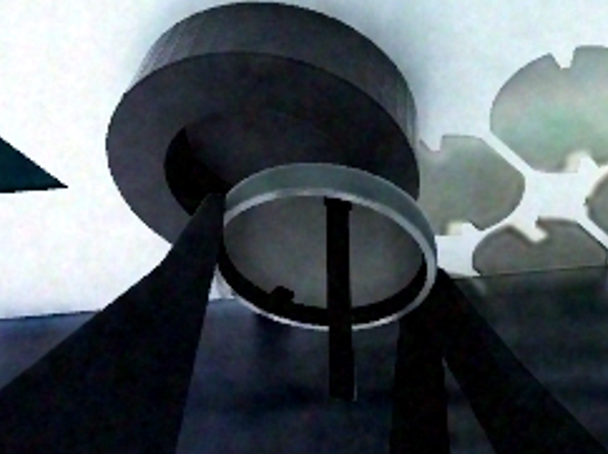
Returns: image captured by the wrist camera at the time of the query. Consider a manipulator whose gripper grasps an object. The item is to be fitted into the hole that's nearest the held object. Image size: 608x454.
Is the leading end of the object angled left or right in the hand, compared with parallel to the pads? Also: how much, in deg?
Right, 2 deg
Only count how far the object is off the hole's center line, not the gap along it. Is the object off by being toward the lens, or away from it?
Toward the lens, 11.7 mm.
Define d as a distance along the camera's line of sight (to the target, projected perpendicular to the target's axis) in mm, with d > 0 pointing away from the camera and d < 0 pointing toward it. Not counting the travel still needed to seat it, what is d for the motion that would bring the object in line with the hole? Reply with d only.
11.7
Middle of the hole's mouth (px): x=261, y=184
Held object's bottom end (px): x=324, y=234
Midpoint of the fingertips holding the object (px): x=319, y=251
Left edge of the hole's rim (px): x=164, y=166
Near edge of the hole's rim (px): x=271, y=110
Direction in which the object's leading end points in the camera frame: [0.10, -0.66, 0.74]
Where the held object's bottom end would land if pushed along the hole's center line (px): x=333, y=164
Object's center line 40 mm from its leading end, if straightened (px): x=300, y=417
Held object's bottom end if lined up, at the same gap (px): x=244, y=253
